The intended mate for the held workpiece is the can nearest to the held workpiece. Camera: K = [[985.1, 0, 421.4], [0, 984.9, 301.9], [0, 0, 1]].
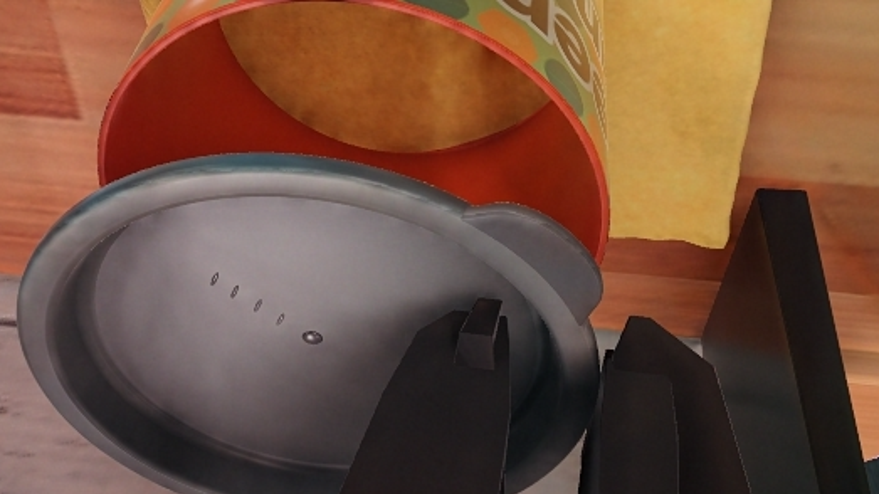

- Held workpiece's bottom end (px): (317, 342)
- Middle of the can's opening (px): (351, 223)
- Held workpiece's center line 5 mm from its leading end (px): (310, 375)
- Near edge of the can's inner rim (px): (399, 10)
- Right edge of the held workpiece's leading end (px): (540, 384)
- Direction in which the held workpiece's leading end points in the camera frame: [0.07, -0.74, 0.67]
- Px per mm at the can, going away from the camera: 5.8
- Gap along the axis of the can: 14.5 mm
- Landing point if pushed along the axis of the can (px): (336, 256)
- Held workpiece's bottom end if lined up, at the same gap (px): (332, 309)
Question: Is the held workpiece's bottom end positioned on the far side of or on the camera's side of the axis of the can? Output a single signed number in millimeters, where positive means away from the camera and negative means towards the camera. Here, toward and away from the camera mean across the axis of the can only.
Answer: 6.5
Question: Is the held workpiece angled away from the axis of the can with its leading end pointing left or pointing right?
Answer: Left
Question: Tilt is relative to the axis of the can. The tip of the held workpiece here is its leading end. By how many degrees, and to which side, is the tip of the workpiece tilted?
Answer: 2° to the left
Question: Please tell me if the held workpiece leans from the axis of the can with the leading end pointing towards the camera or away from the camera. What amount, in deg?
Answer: 0°
